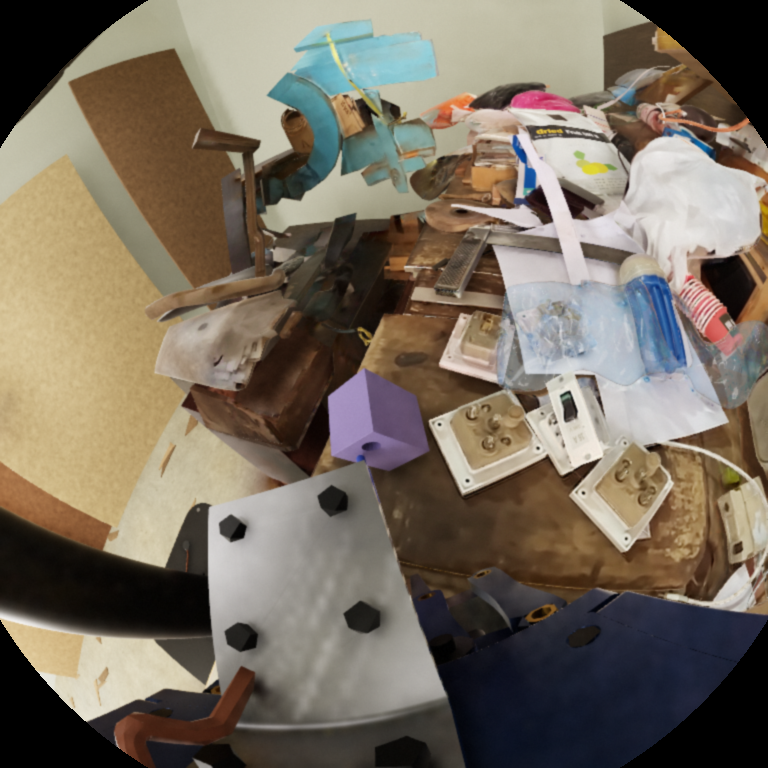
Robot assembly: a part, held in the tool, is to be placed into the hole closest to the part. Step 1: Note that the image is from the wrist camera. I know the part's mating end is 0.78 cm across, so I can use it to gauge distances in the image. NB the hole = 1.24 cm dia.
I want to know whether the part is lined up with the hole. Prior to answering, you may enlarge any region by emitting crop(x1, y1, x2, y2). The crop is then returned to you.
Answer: crop(320, 400, 420, 500)
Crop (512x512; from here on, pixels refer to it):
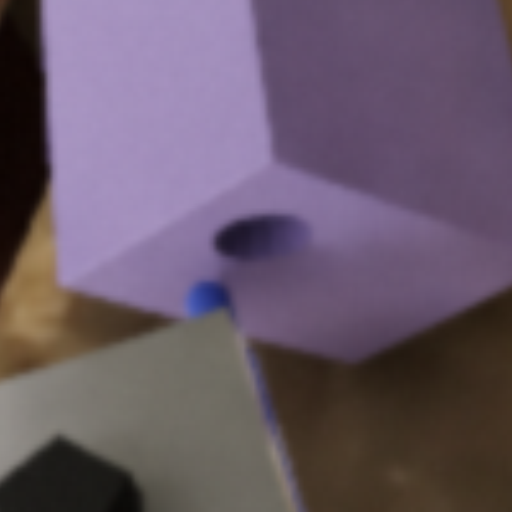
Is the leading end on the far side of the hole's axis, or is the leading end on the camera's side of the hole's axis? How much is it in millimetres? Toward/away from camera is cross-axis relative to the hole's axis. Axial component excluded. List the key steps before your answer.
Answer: Leading end at (205, 291), hole at (263, 237)
Gap along the axis ≈ 1.8 mm
Pushed straight in, it lands at (203, 279)
Its miss has a component of 33.6 px away from the camera
Scale that way ≈ 3.37 px/mm
Offset = 33.6 / 3.37 = 10.0 mm
Answer: 10.0 mm to the far side
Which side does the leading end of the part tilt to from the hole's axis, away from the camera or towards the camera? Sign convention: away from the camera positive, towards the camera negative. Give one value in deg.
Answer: 12
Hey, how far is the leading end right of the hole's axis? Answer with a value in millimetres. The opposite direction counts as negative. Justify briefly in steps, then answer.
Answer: Leading end at (205, 291), hole at (263, 237)
Gap along the axis ≈ 1.8 mm
Pushed straight in, it lands at (203, 279)
Its miss has a component of 64.0 px left
Scale that way ≈ 7.92 px/mm
Offset = 64.0 / 7.92 = 8.1 mm
Answer: -8.1
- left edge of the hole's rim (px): (212, 244)
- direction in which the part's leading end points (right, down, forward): [-0.27, -0.62, 0.74]
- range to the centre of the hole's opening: 19.8 cm
